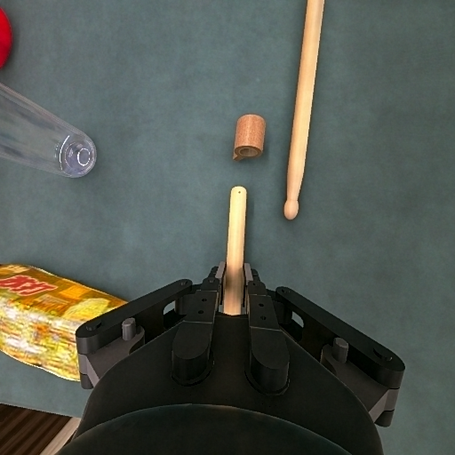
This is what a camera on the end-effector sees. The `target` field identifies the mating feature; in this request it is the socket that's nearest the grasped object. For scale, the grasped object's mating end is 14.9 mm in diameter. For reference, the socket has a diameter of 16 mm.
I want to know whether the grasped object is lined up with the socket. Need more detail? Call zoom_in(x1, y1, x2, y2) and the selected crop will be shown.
zoom_in(190, 120, 310, 240)
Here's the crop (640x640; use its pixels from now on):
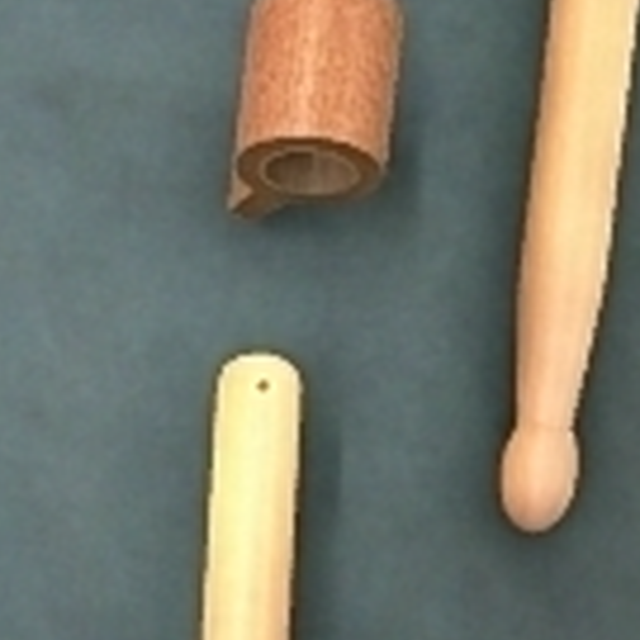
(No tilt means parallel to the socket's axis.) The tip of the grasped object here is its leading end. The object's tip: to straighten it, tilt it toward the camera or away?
Toward, by 6°.
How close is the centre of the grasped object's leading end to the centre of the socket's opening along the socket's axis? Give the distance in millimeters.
32.9 mm
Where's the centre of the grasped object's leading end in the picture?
(260, 358)
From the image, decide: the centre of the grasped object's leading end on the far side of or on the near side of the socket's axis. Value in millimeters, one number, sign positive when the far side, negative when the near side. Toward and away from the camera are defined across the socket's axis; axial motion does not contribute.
1.7
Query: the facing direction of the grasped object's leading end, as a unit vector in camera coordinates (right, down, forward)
[0.06, -0.99, 0.08]
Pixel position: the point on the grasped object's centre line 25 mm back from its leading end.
(253, 494)
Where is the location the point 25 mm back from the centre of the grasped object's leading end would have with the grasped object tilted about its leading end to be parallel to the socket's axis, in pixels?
(244, 495)
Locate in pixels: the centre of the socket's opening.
(308, 173)
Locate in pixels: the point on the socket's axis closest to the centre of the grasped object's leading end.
(286, 358)
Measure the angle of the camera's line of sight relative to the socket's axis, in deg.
66
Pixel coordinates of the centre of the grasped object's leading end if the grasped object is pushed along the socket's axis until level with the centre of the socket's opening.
(282, 175)
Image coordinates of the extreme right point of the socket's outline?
(353, 177)
